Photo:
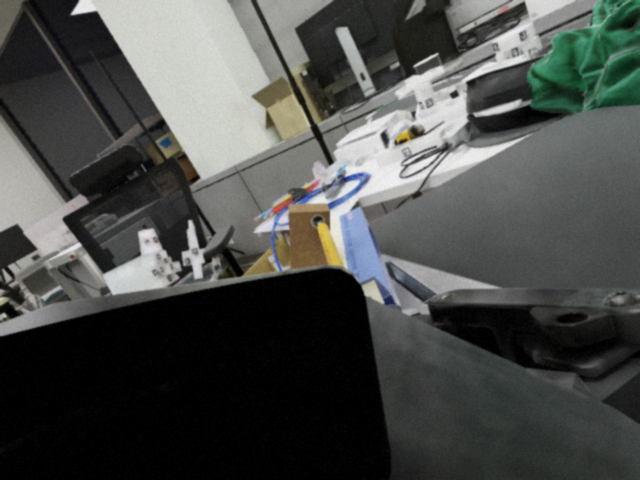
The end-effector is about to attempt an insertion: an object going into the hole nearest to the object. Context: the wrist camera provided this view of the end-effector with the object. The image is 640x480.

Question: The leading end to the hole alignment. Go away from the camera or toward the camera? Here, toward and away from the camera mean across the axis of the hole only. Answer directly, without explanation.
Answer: Toward

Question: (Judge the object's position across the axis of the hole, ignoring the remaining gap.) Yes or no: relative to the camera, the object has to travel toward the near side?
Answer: Yes

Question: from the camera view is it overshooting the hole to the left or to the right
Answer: to the right

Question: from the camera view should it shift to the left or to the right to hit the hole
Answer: to the left

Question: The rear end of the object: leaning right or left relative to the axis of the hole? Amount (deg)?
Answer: Right, 1°

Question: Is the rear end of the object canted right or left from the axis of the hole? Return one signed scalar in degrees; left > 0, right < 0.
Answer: -1
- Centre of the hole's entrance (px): [318, 221]
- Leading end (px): [321, 224]
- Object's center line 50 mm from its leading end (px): [327, 242]
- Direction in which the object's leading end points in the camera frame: [-0.08, -0.27, 0.96]

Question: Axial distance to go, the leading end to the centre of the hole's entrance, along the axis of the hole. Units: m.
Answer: Unclear from this far: probably 0.0000 to 0.0110 m. A closer look would settle it.
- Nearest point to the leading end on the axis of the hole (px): [318, 222]
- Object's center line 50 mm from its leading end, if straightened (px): [327, 244]
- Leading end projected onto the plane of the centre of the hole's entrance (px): [320, 223]
